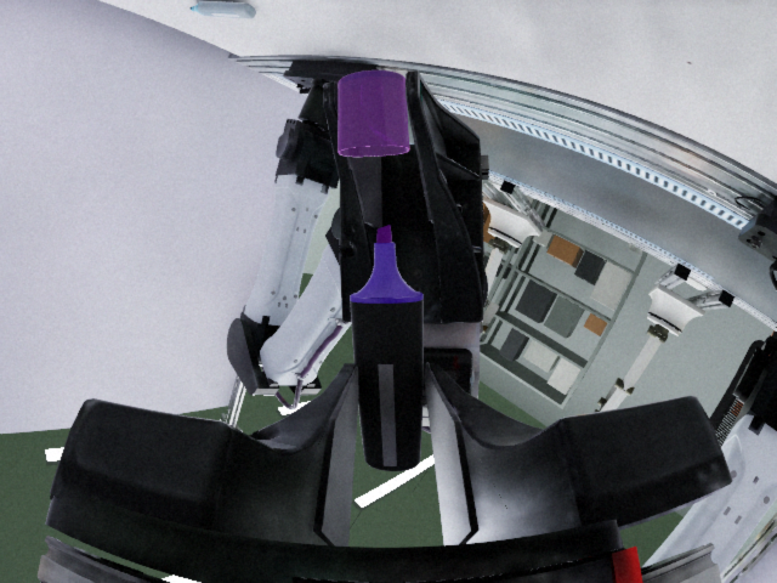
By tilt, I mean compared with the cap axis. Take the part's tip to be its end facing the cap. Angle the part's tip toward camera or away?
away
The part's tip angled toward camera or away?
toward
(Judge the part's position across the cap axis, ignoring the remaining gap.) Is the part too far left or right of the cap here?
right
